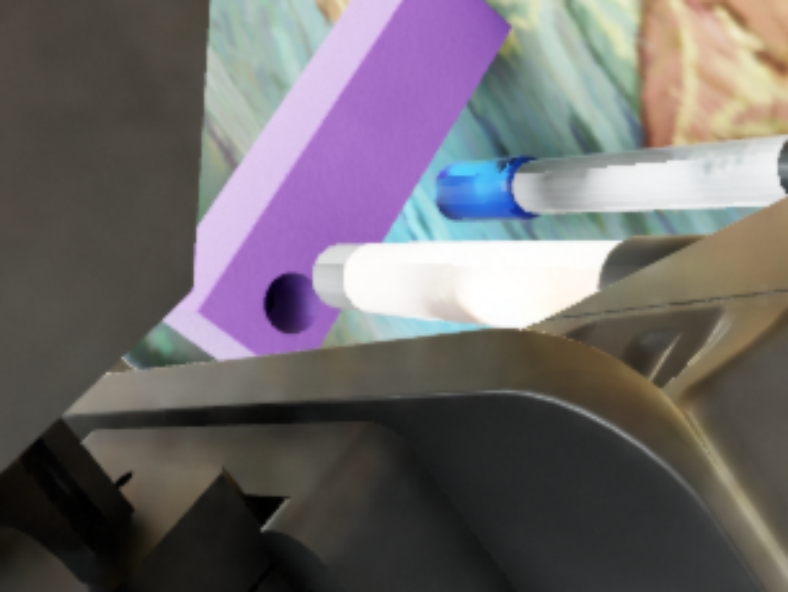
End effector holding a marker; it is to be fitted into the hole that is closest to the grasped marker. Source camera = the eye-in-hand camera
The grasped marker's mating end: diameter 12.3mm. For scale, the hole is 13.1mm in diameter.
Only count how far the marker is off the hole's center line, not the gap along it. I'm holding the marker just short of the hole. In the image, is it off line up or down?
up
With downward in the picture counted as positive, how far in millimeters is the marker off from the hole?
-5.7 mm
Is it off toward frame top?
Yes
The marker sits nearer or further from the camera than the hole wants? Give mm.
Nearer, 5.5 mm.
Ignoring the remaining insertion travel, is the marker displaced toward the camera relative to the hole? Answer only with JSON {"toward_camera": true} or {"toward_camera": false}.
{"toward_camera": true}
